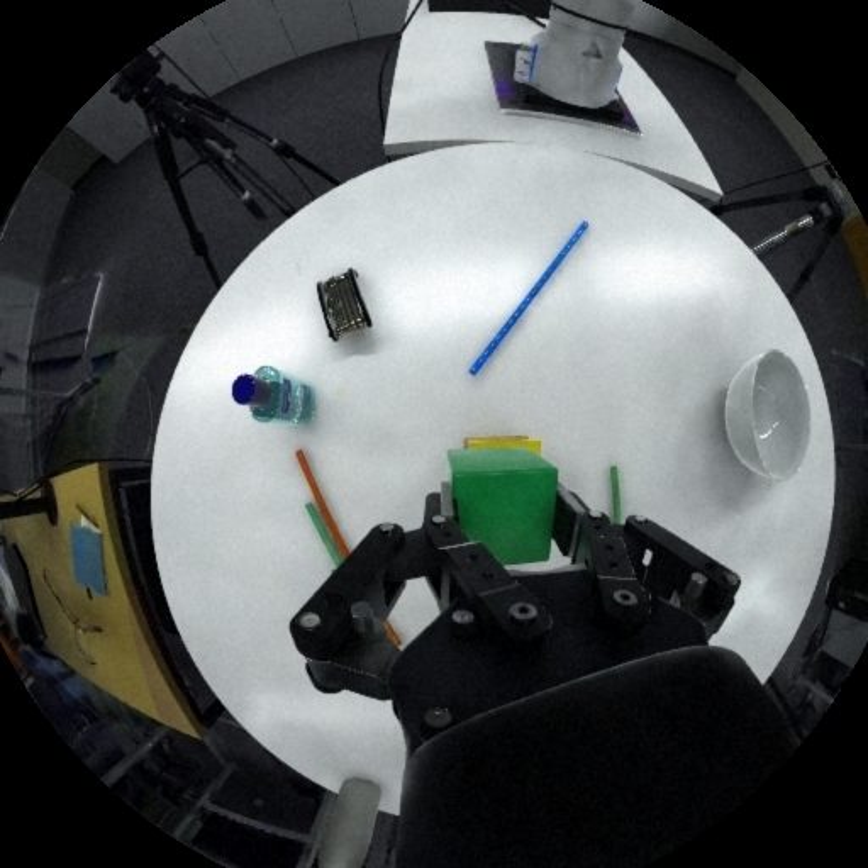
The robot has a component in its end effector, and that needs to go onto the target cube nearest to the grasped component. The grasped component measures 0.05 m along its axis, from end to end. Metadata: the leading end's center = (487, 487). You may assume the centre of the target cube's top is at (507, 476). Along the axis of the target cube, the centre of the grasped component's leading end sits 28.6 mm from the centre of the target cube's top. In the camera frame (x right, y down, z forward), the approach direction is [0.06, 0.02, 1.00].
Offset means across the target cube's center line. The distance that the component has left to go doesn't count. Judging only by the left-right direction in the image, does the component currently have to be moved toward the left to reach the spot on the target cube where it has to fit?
No
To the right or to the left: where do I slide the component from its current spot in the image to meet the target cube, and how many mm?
To the right, 16.7 mm
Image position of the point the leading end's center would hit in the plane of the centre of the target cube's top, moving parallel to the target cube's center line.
(482, 481)
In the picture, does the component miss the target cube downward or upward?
It misses downward in the picture.
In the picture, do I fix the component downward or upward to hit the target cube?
Fix it upward in the picture.
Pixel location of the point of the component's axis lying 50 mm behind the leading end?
(506, 521)
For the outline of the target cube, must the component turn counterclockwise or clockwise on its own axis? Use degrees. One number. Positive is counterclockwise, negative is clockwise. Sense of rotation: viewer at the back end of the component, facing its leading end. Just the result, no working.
1
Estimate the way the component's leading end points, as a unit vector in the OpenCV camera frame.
[-0.02, -0.16, 0.99]
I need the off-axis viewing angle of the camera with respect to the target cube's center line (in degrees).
11 deg
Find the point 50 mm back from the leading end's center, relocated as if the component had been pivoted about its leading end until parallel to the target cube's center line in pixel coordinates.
(498, 503)
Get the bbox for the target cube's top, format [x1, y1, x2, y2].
[470, 439, 541, 513]
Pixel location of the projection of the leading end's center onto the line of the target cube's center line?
(514, 482)
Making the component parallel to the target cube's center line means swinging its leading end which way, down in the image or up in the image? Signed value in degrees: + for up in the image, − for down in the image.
-10
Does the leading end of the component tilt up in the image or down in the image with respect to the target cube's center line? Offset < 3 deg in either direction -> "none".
Up
